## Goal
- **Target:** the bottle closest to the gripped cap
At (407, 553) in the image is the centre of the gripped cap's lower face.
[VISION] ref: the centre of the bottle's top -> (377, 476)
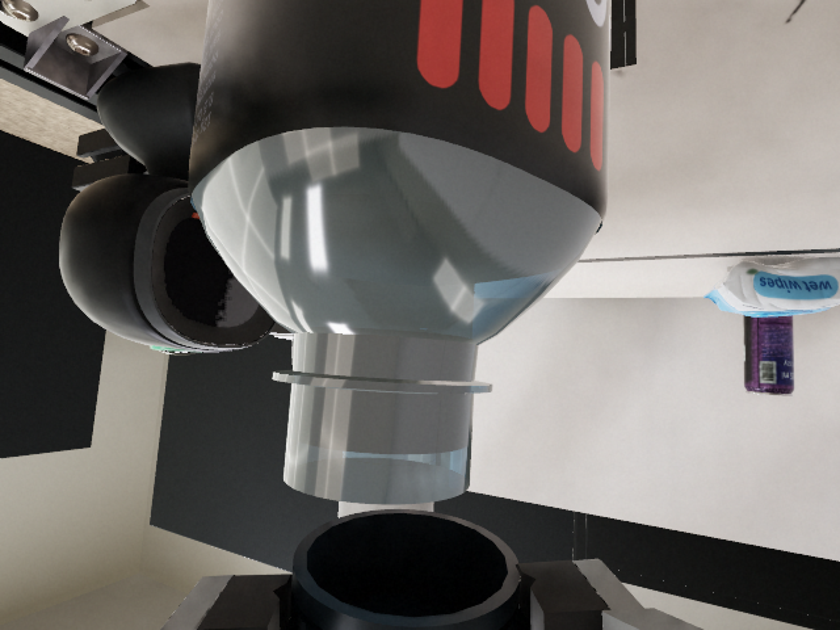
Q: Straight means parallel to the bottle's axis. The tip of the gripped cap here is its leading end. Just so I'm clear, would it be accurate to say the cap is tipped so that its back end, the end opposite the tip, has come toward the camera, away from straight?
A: No
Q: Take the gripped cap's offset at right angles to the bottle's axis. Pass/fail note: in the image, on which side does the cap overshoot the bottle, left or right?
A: Right
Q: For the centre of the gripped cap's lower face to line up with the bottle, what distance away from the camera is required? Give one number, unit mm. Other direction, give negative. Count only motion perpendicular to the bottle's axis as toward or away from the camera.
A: -0.2
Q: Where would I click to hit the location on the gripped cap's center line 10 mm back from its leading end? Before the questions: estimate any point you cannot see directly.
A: (404, 610)
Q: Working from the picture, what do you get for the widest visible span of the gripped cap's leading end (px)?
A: 227 px
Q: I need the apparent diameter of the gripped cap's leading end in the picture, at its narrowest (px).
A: 117 px
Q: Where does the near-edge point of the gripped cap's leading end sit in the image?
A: (408, 626)
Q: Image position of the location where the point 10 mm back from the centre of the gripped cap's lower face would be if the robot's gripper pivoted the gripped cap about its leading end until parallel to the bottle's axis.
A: (403, 613)
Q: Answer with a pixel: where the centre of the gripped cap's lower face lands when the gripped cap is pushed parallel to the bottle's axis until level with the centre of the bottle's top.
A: (412, 478)
